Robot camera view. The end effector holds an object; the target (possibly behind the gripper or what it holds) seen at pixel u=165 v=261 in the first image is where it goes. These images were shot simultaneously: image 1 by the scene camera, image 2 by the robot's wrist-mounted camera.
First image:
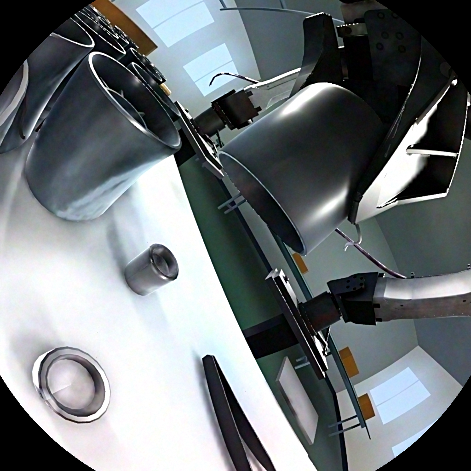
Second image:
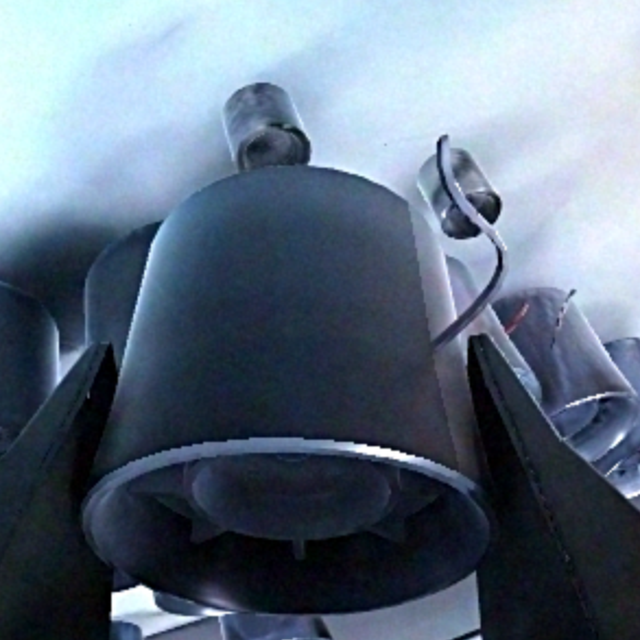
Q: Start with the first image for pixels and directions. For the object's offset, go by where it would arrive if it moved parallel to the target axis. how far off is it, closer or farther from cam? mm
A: farther, 7 mm
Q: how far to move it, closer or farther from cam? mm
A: closer, 7 mm
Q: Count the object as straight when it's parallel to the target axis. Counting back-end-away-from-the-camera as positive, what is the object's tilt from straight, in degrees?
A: 11 degrees
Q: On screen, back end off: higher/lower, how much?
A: Higher, 8°
